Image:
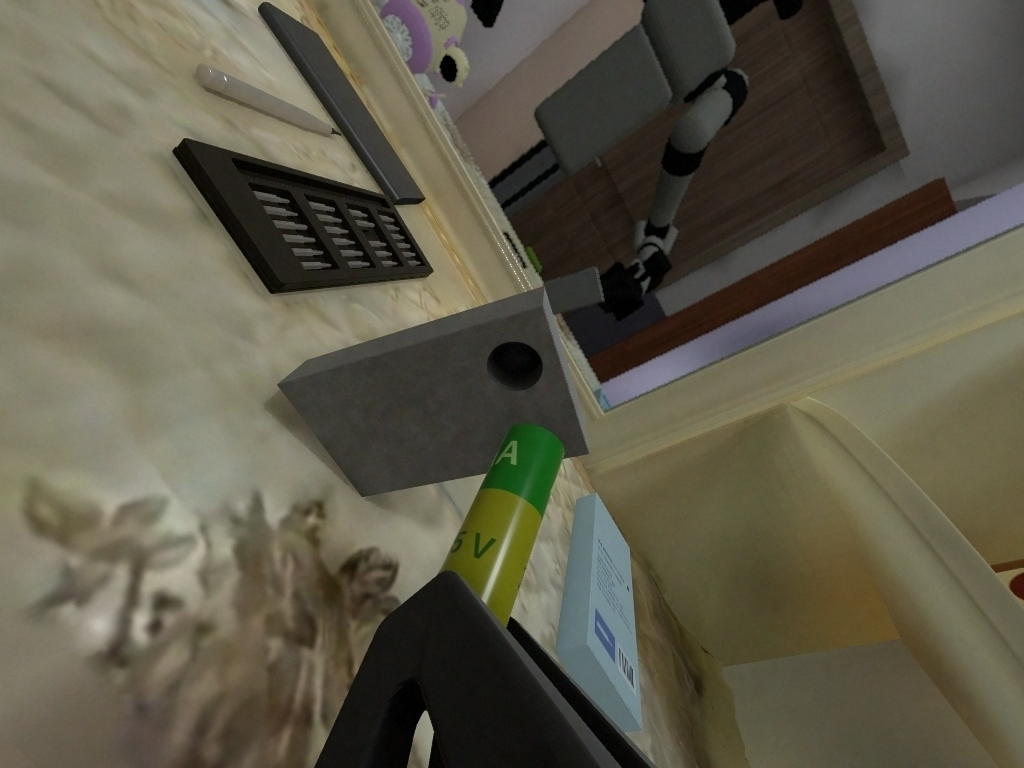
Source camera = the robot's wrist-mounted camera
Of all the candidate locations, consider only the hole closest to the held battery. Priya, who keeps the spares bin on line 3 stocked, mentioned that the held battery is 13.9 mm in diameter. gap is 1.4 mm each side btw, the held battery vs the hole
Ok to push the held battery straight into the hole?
Not yet. Tilt the held battery's rear end 14° right and 14° towards the camera, pivoting on its leading end. Shift the held battery 8 mm left and 2 mm towards the camera. Then push it straight in.
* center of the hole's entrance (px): (514, 367)
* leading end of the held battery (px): (536, 439)
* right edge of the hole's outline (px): (542, 370)
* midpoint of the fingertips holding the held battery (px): (451, 619)
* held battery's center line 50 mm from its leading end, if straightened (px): (520, 714)
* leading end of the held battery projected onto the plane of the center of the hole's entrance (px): (540, 376)
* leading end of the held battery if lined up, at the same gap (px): (503, 429)
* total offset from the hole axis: 8 mm
